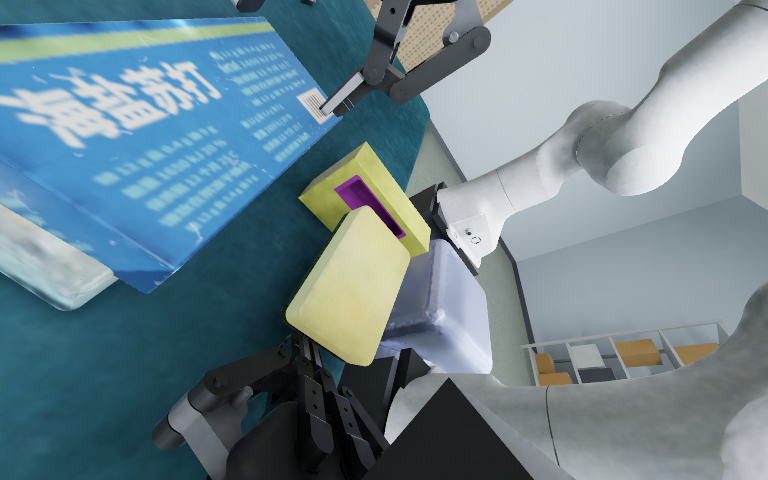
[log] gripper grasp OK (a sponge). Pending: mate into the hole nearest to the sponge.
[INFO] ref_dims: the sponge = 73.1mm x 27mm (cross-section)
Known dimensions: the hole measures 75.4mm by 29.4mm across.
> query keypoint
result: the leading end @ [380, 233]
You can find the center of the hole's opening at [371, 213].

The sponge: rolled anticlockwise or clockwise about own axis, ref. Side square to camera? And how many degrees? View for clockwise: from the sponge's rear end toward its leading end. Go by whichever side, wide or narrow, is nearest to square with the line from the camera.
clockwise, 33°
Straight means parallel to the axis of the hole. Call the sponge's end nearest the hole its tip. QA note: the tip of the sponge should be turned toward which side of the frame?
Left
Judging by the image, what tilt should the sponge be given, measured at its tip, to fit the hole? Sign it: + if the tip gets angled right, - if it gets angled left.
-6°
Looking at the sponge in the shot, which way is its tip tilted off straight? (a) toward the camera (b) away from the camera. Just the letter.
a
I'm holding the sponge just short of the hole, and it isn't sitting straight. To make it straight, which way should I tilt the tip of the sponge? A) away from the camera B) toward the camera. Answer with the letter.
A
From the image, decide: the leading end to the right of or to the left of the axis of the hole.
right
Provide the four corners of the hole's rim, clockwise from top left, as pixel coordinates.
[337, 192], [359, 178], [403, 233], [382, 242]
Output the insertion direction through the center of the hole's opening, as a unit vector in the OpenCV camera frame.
[0.20, -0.65, 0.73]
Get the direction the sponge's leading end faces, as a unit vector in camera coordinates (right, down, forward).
[0.35, -0.73, 0.59]
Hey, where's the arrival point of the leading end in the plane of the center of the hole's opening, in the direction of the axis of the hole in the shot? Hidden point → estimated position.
[386, 215]
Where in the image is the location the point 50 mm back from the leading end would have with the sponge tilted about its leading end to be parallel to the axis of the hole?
[367, 271]
